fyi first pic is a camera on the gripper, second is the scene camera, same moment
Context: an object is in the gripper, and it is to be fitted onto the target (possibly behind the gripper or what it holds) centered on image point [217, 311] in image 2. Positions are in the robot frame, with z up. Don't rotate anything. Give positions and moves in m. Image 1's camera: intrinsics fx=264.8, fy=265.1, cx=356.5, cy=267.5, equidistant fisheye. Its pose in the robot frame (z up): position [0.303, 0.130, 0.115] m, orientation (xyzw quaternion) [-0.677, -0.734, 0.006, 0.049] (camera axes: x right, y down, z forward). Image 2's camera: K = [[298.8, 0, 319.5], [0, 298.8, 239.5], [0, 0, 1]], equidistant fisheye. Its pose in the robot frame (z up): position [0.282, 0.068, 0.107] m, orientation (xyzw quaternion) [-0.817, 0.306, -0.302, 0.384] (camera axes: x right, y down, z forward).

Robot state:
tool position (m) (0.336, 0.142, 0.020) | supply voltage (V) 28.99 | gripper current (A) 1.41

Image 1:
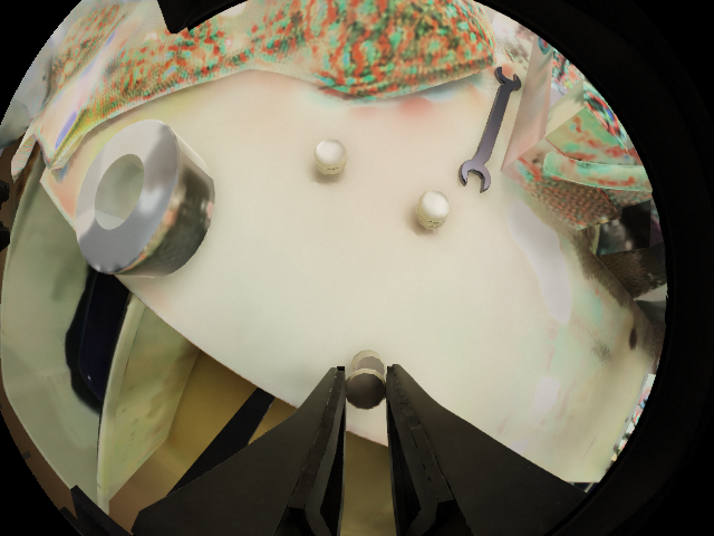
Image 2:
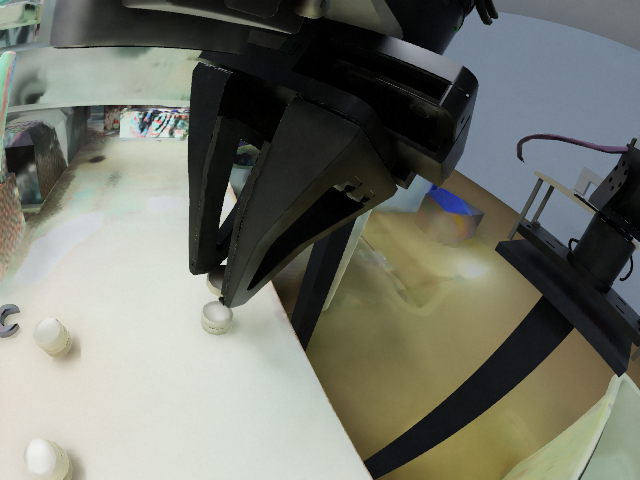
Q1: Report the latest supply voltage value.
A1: 28.99 V
